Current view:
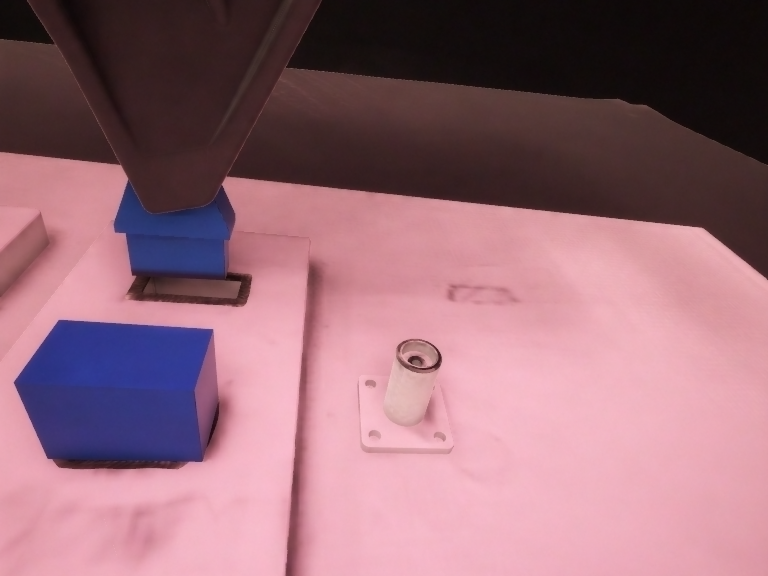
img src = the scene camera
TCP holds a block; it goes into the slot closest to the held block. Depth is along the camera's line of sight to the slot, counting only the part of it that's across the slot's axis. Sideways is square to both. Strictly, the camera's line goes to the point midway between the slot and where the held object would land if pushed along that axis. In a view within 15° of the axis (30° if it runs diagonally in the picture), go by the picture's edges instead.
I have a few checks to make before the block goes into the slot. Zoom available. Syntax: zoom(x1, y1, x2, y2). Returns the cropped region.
zoom(60, 170, 260, 370)
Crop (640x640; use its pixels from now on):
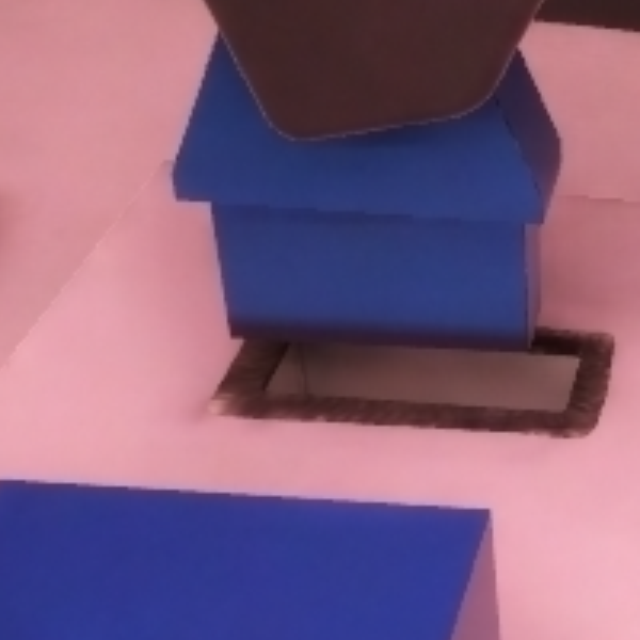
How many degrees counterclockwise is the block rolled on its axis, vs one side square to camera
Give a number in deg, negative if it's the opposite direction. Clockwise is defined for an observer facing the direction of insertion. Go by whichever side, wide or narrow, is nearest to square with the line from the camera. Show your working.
Across its bottom, its midline runs from (244, 313) to (535, 328)
Square to the camera, that would run from (238, 330) to (535, 312)
So it's rolled about 14° clockwise
Answer: -14
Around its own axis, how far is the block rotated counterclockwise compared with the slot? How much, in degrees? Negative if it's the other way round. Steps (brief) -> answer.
Across its bottom, its midline runs from (244, 313) to (535, 328)
Matched to the slot, that would run from (246, 310) to (534, 331)
So it's rolled about 3° counterclockwise
Answer: +3
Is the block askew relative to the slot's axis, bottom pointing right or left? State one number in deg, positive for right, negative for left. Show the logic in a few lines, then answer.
Bottom at (392, 321)
10 mm back along its center line: (380, 186)
If it were straight, that would be at (377, 192)
The difference has a component of 3.8 px right
At about 17.03 px/mm, that's 3.8 / 17.03 = 0.2 mm
Its tail end leans asin(0.2 / 10) = 1° that way, so its bottom points left
Answer: -1
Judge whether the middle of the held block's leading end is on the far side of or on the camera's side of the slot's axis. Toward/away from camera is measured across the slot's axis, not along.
far side
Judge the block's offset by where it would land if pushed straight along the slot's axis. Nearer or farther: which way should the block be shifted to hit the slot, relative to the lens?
Nearer
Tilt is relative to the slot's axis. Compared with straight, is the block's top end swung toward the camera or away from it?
The top end is swung away from the camera.
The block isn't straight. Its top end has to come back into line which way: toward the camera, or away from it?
toward
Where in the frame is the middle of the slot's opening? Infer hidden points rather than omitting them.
(427, 369)
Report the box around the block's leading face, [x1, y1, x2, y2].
[229, 289, 541, 353]
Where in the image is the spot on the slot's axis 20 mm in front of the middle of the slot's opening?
(400, 102)
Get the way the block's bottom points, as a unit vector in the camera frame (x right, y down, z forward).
[-0.15, 0.85, 0.51]
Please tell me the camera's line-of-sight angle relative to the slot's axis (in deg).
53 degrees
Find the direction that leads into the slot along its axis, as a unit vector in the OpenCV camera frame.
[-0.16, 0.80, 0.58]
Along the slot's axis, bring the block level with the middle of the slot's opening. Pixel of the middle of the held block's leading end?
(395, 350)
